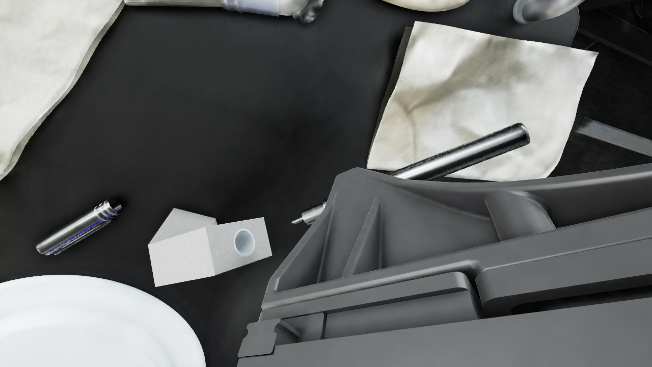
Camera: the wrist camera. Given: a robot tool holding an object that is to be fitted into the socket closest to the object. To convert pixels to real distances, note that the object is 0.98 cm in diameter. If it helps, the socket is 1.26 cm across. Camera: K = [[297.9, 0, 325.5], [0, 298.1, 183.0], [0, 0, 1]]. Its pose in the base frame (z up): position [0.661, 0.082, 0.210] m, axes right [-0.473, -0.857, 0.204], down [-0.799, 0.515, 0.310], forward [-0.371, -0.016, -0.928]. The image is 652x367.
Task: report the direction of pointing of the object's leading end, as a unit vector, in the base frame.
[-0.04, 0.90, -0.44]
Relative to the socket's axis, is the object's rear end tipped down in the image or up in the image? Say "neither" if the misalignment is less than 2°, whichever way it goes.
up
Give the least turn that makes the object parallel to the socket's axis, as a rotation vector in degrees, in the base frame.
[-6, -1, -2]
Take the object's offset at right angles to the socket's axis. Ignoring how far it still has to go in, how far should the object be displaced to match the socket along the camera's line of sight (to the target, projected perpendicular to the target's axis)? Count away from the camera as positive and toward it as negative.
-8.1 mm
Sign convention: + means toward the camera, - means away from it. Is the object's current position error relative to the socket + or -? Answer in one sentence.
The error is -.
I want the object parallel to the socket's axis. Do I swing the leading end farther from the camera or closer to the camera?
farther
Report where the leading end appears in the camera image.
(291,222)
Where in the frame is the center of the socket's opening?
(244,242)
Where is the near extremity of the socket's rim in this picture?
(235,244)
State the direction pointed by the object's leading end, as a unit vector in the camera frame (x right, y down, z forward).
[-0.84, 0.36, 0.41]
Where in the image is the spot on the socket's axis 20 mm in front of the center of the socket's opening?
(273,235)
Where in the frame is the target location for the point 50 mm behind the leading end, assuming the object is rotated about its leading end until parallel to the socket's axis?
(383,197)
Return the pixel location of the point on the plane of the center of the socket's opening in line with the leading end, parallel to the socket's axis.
(253,232)
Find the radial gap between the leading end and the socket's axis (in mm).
8.9 mm
